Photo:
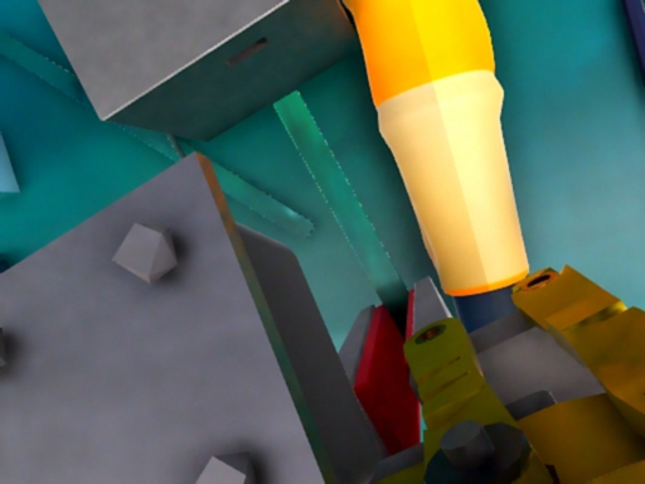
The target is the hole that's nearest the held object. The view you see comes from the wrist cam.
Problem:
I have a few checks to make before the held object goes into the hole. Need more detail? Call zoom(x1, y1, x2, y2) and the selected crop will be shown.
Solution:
zoom(120, 0, 320, 200)
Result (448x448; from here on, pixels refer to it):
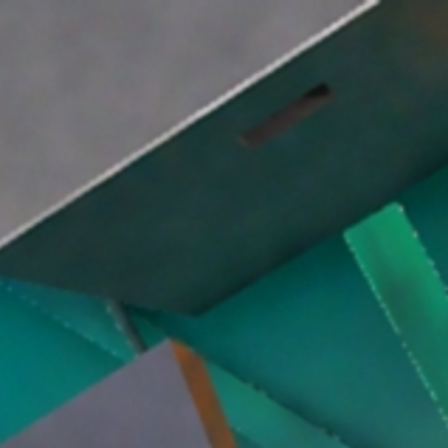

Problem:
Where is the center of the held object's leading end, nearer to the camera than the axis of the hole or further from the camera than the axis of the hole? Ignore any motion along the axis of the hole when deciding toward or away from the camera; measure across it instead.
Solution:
Further

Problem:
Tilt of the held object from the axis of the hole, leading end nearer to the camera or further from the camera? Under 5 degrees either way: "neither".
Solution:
neither

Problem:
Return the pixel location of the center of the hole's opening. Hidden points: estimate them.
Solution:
(286,117)

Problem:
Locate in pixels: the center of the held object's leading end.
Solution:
(370,217)

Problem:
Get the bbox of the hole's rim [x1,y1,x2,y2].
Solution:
[233, 82, 339, 150]

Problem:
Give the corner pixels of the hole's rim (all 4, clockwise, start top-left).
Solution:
(233,139), (323,82), (339,95), (252,150)

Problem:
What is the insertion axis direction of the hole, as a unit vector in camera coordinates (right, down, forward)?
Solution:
[-0.47, -0.88, 0.02]

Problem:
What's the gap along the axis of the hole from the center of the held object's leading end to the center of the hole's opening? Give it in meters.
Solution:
0.0157 m

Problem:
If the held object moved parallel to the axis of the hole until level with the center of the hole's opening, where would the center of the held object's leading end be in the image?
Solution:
(312,109)

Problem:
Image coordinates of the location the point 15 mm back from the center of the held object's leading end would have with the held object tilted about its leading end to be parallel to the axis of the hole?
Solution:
(425,321)

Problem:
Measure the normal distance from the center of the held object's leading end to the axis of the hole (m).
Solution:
0.0040 m
